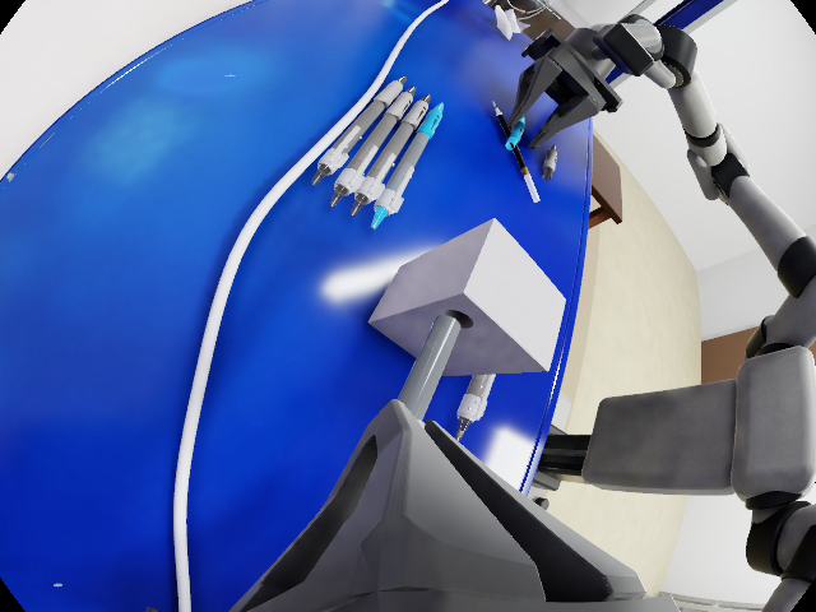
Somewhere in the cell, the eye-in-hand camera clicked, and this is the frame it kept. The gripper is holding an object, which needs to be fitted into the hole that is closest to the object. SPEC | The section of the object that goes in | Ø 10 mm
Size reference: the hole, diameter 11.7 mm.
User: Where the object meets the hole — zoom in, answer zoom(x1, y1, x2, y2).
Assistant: zoom(370, 260, 510, 400)
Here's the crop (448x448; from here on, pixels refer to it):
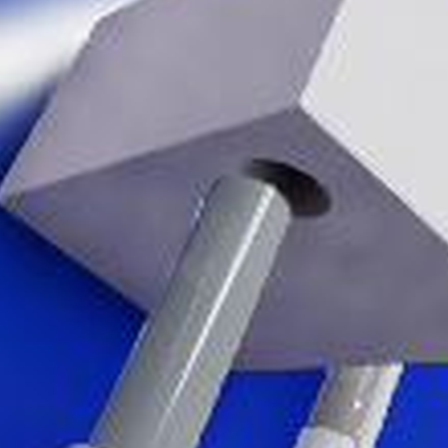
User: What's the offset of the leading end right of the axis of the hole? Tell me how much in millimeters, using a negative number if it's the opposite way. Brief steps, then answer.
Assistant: Leading end at (250, 200), hole at (283, 189)
Gap along the axis ≈ 3.4 mm
Pushed straight in, it lands at (261, 176)
Its miss has a component of 26.2 px left
Scale that way ≈ 8.6 px/mm
Offset = 26.2 / 8.6 = 3.0 mm
Answer: -3.0
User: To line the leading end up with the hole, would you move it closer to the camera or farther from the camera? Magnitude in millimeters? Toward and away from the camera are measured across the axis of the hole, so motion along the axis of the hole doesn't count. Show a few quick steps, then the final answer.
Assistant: Leading end at (250, 200), hole at (283, 189)
Gap along the axis ≈ 3.4 mm
Pushed straight in, it lands at (261, 176)
Its miss has a component of 2.7 px closer to the camera
Scale that way ≈ 4.08 px/mm
Offset = 2.7 / 4.08 = 0.7 mm
Answer: farther, 0.7 mm
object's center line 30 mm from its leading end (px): (148, 433)
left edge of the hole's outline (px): (237, 169)
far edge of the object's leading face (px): (242, 220)
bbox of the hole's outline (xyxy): [237, 159, 331, 218]
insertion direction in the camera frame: [0.42, -0.79, 0.45]
